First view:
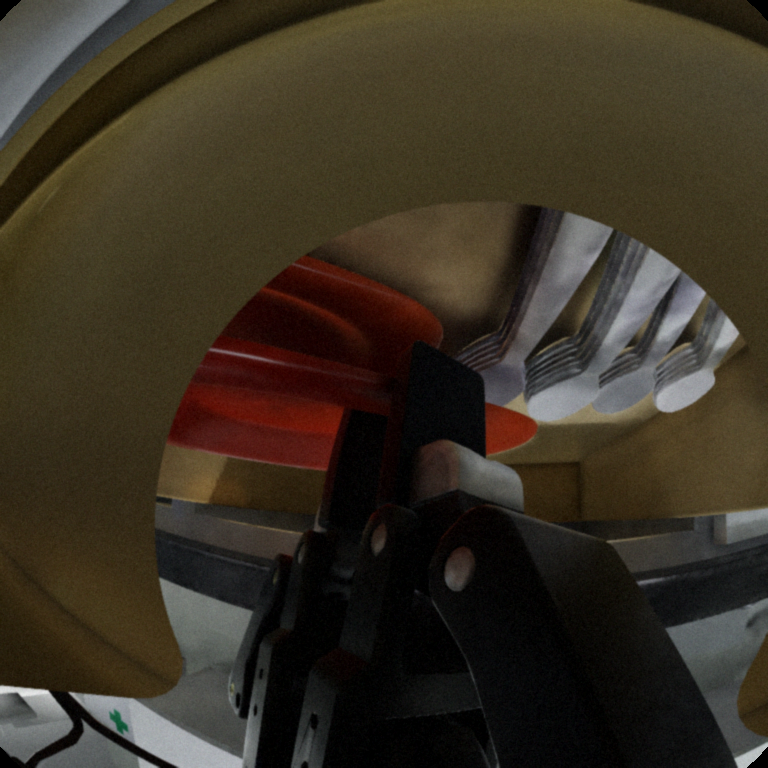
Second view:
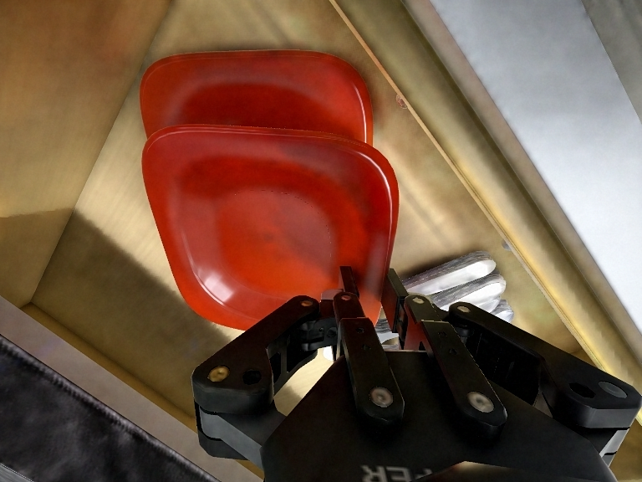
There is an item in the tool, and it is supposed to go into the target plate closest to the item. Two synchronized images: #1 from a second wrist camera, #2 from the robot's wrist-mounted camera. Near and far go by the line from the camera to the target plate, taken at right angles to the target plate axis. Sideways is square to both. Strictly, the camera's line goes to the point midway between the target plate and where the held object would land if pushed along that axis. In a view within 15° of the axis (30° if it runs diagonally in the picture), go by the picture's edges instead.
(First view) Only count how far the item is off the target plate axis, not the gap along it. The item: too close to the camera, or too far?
Too close

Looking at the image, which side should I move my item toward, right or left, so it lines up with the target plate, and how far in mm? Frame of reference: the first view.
Left, 33.4 mm

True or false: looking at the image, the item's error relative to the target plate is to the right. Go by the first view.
True
